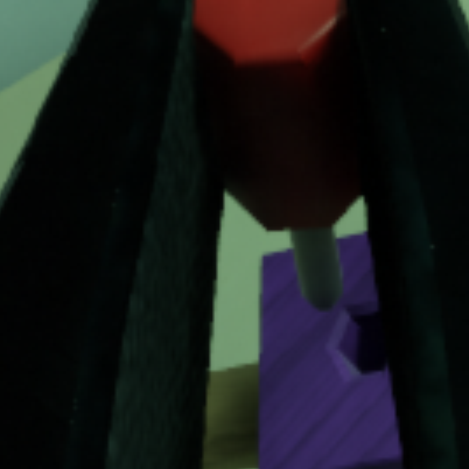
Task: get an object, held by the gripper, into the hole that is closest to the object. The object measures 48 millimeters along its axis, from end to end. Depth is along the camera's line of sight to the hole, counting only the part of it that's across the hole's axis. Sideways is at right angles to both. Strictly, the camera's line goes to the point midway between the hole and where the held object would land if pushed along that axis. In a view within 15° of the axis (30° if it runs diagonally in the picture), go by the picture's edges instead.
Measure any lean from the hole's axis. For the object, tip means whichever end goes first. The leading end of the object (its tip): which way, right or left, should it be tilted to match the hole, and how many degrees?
Right, 16°

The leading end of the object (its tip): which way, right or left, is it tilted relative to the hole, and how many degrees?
Left, 16°

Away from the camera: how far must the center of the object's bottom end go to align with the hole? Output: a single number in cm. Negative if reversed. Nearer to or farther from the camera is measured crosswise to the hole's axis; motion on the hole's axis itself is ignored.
0.02
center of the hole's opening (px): (362, 339)
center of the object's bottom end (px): (324, 301)
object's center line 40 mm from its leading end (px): (279, 50)
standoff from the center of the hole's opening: 0.95 cm
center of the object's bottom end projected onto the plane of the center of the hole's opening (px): (364, 340)
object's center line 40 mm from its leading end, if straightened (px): (119, 94)
